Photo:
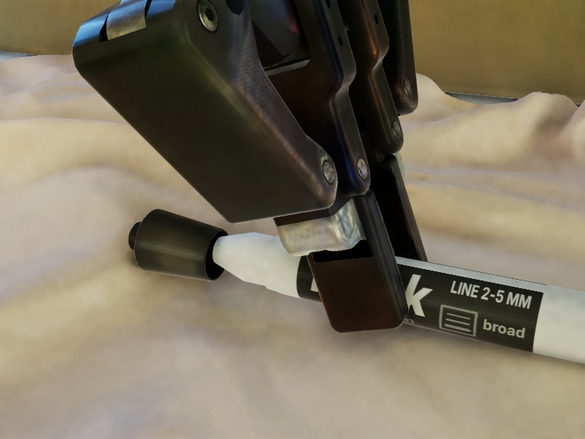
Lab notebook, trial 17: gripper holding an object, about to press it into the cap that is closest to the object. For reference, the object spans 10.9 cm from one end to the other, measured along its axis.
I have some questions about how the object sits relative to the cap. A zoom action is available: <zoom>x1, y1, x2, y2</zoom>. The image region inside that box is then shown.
<zoom>160, 170, 300, 310</zoom>
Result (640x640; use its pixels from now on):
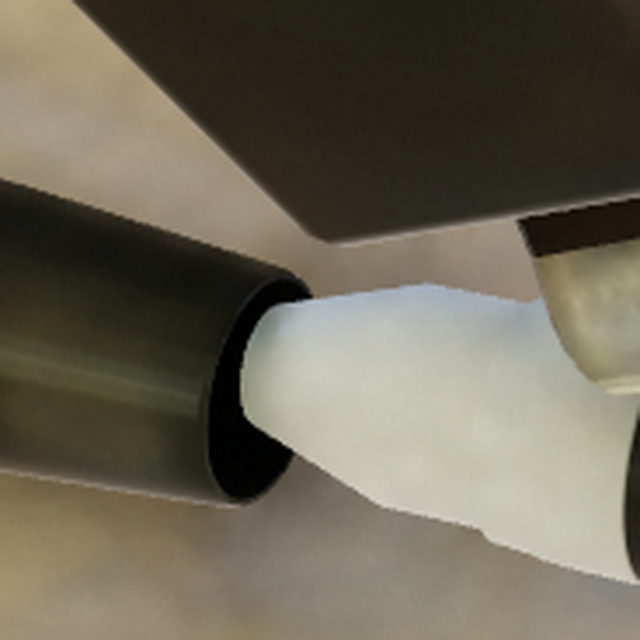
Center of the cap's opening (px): x=264, y=389
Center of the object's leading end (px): x=270, y=365
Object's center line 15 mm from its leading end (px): x=480, y=410
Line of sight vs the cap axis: 64 degrees
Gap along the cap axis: 0.5 mm
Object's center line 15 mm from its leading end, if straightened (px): x=479, y=414
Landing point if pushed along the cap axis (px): x=263, y=363
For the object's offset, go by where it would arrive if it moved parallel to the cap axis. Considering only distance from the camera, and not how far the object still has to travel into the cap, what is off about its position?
It is too close to the camera
